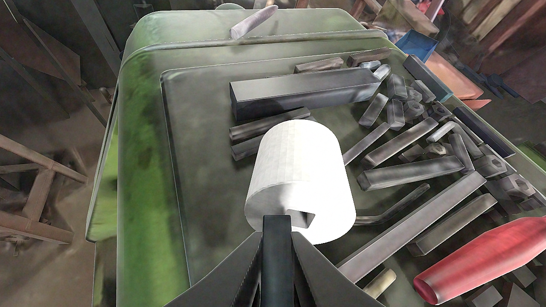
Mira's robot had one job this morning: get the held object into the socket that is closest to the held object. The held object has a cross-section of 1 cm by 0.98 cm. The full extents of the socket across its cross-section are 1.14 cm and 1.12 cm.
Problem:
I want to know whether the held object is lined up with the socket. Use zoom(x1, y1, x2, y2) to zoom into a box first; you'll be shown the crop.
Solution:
zoom(170, 117, 360, 307)
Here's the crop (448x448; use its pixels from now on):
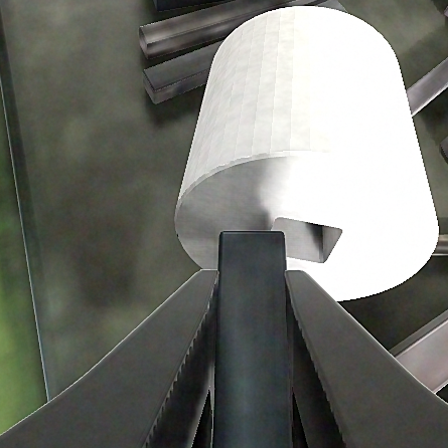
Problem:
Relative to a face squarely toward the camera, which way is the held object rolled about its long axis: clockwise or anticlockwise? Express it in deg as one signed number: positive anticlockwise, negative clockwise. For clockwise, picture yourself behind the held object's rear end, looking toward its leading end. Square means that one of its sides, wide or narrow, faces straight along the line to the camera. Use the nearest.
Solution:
-0.1
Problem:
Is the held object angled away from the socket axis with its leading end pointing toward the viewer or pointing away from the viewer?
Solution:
Toward
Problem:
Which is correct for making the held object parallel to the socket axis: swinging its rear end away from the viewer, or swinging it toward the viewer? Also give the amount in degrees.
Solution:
12.9° toward
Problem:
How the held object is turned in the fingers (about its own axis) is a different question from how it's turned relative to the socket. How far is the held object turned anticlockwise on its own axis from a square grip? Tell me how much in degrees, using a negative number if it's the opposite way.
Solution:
-0.6
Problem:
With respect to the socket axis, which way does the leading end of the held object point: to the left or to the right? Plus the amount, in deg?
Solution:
5.0° left
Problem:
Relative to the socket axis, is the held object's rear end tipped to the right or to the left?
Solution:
Right
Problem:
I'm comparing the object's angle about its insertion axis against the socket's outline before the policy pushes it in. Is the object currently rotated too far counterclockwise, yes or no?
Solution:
Yes.
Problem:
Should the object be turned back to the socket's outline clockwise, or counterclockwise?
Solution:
clockwise
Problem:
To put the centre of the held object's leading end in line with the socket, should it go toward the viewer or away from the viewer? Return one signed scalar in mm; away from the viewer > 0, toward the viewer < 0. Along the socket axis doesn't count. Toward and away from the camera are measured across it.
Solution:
5
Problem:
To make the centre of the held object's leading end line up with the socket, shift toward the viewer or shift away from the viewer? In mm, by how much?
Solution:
5 mm away
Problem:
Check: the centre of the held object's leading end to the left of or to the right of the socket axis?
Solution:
Left
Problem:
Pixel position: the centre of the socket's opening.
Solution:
x=301, y=241
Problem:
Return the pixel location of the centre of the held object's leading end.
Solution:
x=252, y=240
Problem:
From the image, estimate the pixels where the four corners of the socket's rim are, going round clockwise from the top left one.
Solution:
x=276, y=216, x=344, y=229, x=324, y=264, x=262, y=252
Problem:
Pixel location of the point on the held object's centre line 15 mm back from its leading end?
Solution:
x=252, y=349
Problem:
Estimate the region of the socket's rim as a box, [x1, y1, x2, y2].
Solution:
[262, 216, 344, 264]
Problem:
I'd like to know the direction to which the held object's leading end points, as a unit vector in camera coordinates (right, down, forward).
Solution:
[0.01, -0.80, 0.60]
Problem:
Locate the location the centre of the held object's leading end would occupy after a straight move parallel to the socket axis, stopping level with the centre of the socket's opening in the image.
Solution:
x=254, y=219
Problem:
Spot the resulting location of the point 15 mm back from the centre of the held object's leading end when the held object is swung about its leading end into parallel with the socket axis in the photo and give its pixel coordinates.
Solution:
x=242, y=341
